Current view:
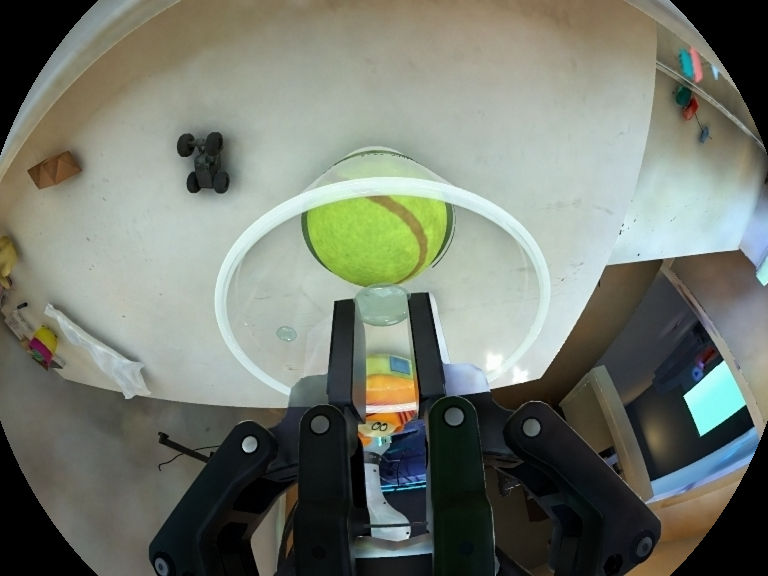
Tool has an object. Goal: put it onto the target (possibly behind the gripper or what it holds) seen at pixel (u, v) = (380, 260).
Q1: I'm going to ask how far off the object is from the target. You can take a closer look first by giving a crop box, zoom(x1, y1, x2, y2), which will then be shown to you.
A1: zoom(330, 220, 460, 350)
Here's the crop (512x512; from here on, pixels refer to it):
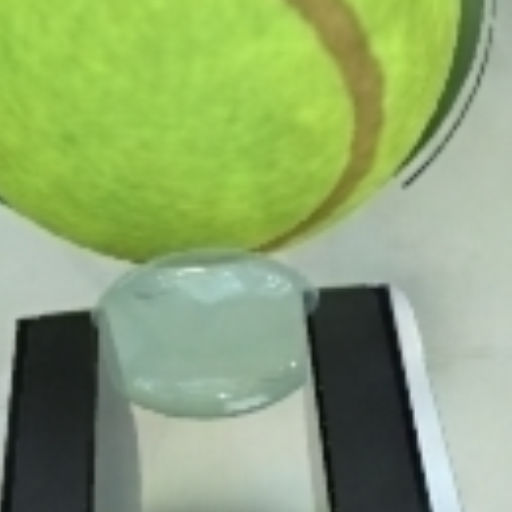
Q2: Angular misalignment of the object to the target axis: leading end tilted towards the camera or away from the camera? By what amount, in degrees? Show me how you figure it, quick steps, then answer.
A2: Leading end at x=207, y=310
10 mm back along its center line: x=213, y=408
If it were straight, that would be at x=214, y=398
The difference has a component of 11.2 px away from the camera
At about 7.88 px/mm, that's 11.2 / 7.88 = 1.4 mm
Its tail end leans asin(1.4 / 10) = 8° that way, so its leading end points towards the camera
Final answer: Towards, 8°
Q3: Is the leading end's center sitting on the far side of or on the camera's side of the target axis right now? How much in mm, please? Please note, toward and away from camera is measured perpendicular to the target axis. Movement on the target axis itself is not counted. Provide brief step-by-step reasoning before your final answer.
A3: Leading end at x=207, y=310, target at x=197, y=160
Gap along the axis ≈ 16.4 mm
Pushed straight on, it lands at x=198, y=190
Its miss has a component of 30.1 px away from the camera
Scale that way ≈ 8.11 px/mm
Offset = 30.1 / 8.11 = 3.7 mm
Final answer: Far side, 3.7 mm
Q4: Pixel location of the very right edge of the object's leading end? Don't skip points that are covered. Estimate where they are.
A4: x=322, y=302
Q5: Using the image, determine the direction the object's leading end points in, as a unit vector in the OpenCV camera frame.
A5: [-0.05, -0.78, 0.62]
